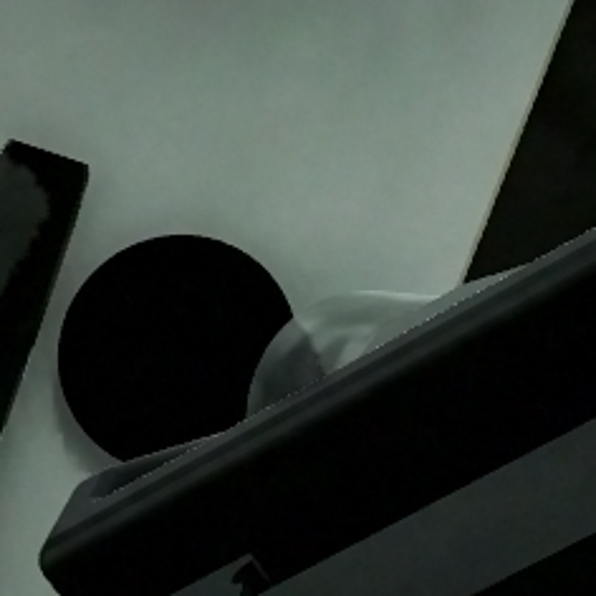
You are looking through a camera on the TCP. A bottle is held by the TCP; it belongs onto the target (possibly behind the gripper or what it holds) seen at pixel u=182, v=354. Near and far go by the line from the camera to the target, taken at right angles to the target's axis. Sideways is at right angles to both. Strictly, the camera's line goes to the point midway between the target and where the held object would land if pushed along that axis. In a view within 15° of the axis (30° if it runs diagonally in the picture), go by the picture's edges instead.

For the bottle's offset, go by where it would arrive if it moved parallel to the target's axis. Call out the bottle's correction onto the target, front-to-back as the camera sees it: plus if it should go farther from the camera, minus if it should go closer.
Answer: -19.5 mm
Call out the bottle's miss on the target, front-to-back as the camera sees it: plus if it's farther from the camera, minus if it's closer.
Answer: +19.5 mm
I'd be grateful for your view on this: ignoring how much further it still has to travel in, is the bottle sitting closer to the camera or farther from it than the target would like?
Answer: farther
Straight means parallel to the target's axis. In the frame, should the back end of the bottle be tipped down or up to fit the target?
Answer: down
